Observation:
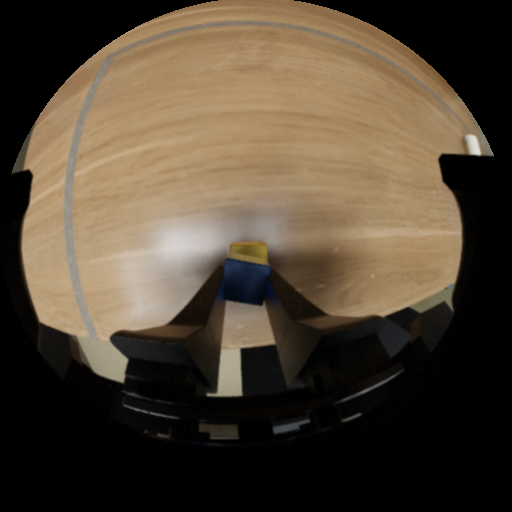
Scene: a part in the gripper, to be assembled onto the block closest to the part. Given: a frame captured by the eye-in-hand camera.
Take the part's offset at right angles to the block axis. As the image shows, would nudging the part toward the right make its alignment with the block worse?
No

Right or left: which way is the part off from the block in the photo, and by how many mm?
Left, 5 mm

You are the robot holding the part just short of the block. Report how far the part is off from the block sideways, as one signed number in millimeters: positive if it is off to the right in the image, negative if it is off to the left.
-5 mm

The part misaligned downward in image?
Yes

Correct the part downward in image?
No

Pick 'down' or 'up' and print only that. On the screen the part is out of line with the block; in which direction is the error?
down

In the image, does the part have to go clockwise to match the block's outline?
No.

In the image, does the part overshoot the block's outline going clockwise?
Yes.

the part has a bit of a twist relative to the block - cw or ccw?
cw

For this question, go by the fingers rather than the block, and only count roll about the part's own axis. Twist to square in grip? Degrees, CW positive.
-13°

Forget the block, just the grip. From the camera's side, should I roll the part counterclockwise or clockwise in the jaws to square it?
counterclockwise
